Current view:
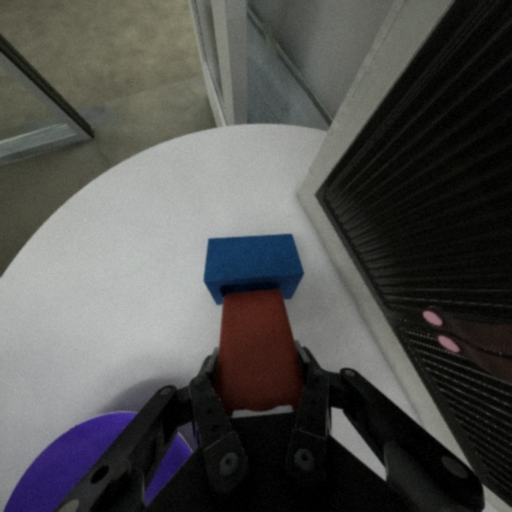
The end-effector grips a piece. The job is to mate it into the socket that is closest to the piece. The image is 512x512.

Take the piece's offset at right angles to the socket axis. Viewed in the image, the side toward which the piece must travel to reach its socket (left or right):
Left
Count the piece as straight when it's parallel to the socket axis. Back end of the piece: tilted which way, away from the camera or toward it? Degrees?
Toward the camera, 14°
